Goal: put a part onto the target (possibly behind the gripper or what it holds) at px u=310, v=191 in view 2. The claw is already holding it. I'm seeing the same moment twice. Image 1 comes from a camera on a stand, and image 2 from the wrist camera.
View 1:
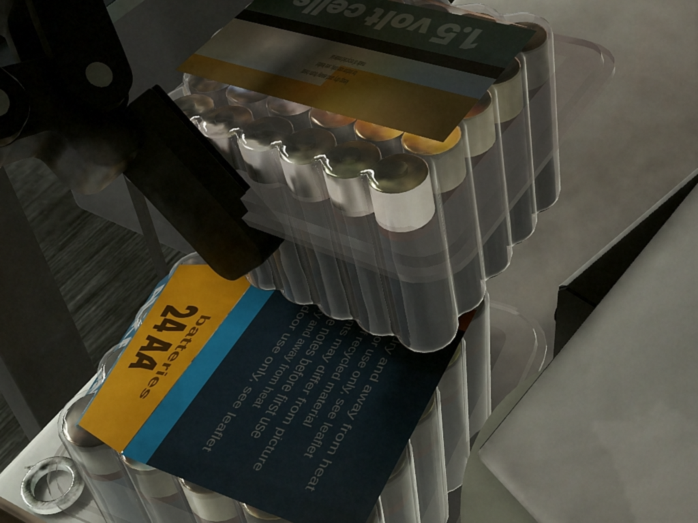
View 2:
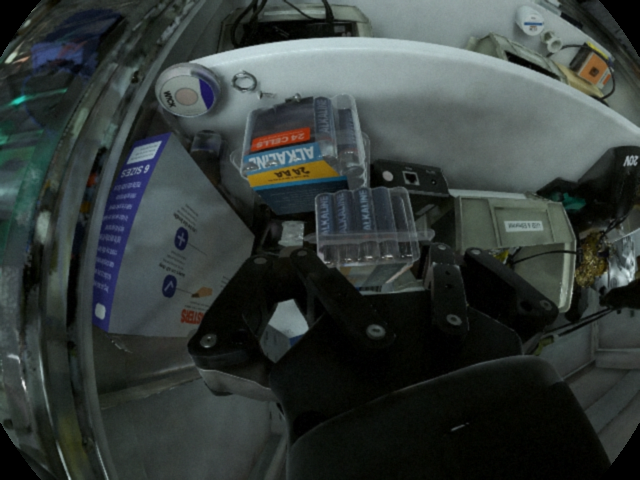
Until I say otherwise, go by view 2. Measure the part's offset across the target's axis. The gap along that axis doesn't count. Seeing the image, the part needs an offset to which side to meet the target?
The left
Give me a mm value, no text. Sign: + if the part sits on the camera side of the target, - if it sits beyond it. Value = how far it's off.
-8.8
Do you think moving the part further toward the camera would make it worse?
No
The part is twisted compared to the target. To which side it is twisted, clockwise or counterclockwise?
Clockwise
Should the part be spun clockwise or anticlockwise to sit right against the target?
anticlockwise
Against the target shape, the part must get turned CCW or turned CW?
CCW
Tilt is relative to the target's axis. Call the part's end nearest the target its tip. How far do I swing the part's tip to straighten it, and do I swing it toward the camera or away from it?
5°, toward the camera
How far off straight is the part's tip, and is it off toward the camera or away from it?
5°, away from the camera
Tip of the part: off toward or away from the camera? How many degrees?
Away, 5°
